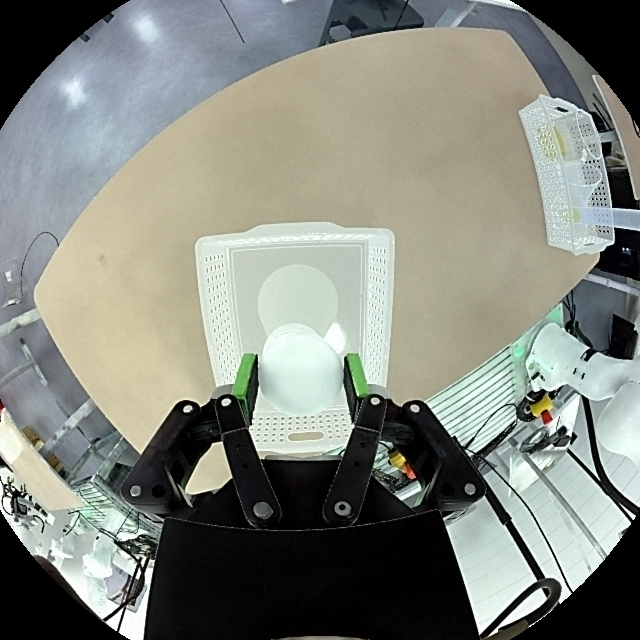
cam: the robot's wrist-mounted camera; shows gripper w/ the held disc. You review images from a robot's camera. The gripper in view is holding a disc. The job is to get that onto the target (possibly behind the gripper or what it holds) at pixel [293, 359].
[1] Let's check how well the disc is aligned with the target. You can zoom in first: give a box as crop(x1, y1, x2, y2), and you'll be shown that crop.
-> crop(210, 270, 370, 430)
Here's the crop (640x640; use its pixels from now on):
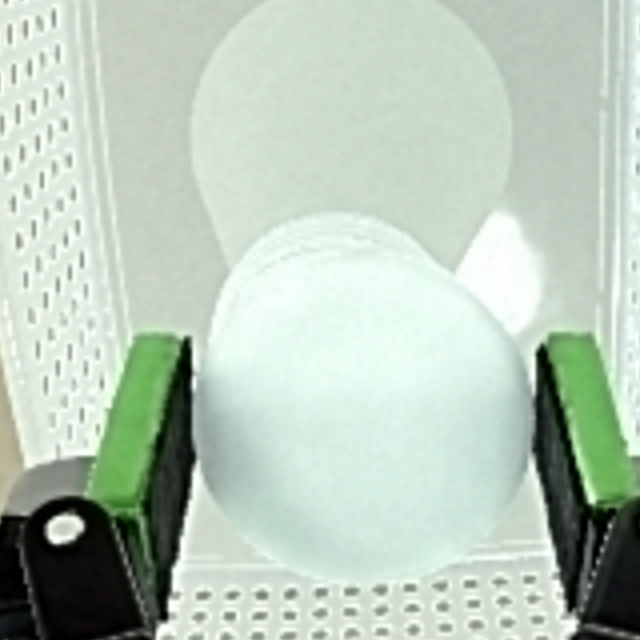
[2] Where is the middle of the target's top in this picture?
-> (335, 359)
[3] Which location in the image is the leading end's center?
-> (363, 408)
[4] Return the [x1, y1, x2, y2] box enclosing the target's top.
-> [208, 239, 463, 467]
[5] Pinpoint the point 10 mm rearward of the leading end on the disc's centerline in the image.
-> (363, 422)
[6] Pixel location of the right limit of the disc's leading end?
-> (524, 413)
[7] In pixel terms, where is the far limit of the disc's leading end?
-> (357, 561)
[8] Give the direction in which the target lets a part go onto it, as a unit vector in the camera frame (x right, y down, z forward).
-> [-0.06, -0.30, 0.95]
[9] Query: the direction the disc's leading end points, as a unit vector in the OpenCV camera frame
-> [-0.07, 0.00, 1.00]
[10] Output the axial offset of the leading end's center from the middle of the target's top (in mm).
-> 17 mm
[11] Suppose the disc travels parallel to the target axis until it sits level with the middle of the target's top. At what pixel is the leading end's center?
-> (363, 362)
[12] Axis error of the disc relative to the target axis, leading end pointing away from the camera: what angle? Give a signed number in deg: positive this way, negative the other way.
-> 17.5
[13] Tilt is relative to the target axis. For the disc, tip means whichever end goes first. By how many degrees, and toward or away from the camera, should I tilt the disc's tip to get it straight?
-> 17.5 degrees, toward the camera.
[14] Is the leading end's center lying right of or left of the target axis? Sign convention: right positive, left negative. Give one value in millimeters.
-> 5
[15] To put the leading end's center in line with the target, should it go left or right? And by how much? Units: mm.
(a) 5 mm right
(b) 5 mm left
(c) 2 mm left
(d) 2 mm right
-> b
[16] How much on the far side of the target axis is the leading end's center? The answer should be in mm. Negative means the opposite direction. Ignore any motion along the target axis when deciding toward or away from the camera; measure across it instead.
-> 0
